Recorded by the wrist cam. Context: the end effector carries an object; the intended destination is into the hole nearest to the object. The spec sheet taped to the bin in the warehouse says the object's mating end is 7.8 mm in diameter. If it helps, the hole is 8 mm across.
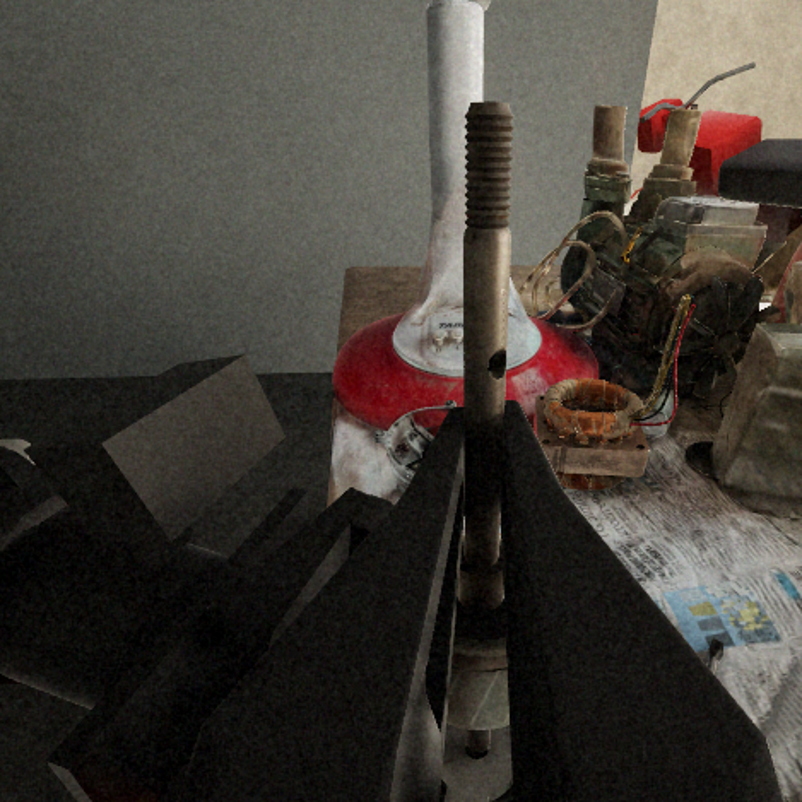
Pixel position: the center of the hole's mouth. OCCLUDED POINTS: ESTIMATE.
[477, 745]

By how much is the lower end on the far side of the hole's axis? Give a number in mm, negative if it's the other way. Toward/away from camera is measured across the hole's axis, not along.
-0.6

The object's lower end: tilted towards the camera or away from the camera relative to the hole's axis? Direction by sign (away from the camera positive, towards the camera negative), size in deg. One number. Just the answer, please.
-5

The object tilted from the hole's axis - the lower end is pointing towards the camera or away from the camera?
Towards

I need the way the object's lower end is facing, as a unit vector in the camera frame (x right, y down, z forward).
[-0.02, 0.87, 0.50]

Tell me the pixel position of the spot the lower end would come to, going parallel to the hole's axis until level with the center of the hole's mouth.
[478, 747]

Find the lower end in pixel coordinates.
[478, 740]

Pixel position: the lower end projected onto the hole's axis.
[477, 738]

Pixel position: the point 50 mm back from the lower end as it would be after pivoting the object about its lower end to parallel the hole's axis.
[480, 646]

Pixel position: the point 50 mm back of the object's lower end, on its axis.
[480, 634]
